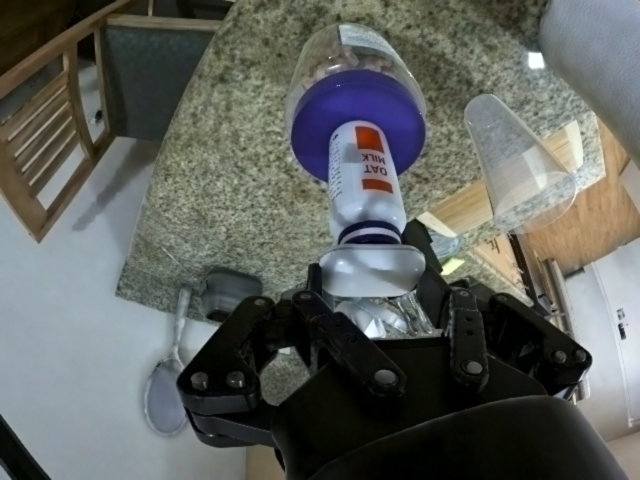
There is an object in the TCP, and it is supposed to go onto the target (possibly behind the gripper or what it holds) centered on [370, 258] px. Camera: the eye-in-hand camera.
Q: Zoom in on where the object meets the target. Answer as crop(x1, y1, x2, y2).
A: crop(300, 170, 430, 300)
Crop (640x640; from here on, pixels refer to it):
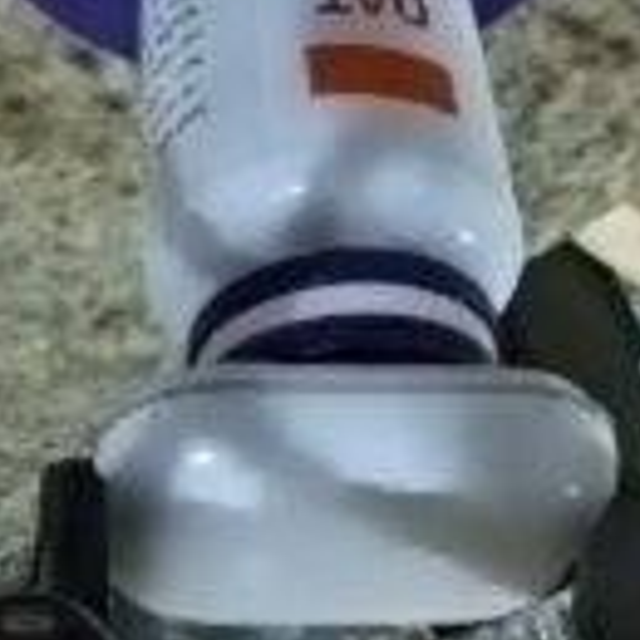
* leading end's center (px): (345, 434)
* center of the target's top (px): (348, 434)
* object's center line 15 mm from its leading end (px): (353, 548)
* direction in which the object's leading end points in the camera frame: [0.02, -0.83, 0.55]
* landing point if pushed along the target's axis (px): (344, 425)
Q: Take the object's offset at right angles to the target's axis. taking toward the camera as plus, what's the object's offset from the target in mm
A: +2.4 mm
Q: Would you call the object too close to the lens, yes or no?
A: Yes
